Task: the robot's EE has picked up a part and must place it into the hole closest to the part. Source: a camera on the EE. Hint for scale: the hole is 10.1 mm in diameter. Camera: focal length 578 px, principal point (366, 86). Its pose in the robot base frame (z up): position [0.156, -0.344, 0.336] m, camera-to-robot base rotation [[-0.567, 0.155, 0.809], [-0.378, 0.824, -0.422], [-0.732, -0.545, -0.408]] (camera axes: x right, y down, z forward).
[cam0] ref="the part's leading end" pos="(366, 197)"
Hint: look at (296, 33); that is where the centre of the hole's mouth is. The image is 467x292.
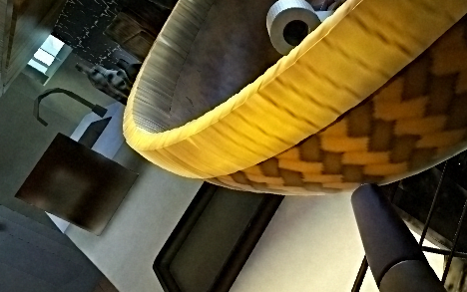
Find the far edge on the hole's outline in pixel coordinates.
(301, 45)

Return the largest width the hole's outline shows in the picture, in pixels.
28

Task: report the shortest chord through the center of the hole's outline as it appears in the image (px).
26

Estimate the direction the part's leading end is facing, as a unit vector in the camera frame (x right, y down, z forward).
[-0.26, -0.39, 0.88]

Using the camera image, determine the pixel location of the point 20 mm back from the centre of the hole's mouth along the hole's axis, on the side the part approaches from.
(304, 49)

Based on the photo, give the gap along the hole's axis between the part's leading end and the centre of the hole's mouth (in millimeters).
106.2

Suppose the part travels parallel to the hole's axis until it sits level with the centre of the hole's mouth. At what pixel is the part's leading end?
(300, 43)

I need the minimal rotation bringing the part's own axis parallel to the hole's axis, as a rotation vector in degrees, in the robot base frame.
[1, 2, 0]

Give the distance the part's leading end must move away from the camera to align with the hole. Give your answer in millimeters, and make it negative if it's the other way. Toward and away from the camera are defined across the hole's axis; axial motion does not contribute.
-4.0

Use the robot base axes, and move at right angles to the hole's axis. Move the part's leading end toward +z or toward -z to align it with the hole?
+z

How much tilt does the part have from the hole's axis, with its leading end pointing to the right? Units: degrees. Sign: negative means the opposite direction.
-1.0

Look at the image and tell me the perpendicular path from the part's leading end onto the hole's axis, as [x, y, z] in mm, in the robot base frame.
[-1.3, -1.8, 3.3]

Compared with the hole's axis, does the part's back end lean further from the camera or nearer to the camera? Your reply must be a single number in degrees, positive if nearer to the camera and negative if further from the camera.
-2.0

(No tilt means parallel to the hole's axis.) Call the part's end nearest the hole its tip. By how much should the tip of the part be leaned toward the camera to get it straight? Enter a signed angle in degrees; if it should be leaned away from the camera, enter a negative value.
-2.0°

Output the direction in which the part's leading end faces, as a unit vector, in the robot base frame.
[0.80, -0.59, 0.04]

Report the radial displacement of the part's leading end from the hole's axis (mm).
4.0
